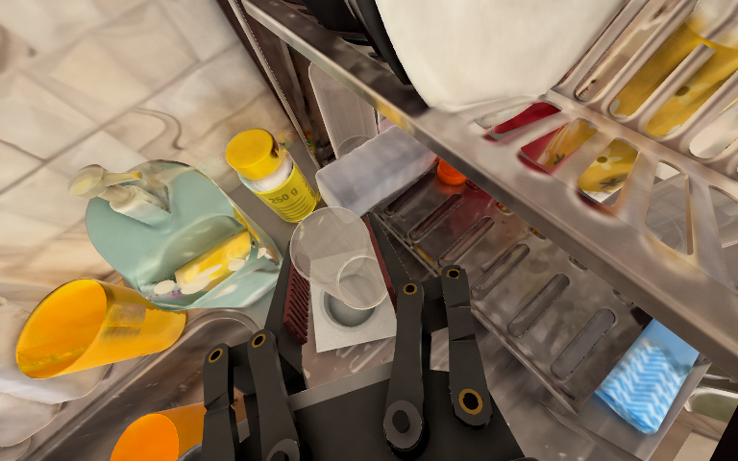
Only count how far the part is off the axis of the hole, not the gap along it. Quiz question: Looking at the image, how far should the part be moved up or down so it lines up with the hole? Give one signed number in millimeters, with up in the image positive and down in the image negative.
-15 mm
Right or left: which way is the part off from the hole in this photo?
It's off to the right.
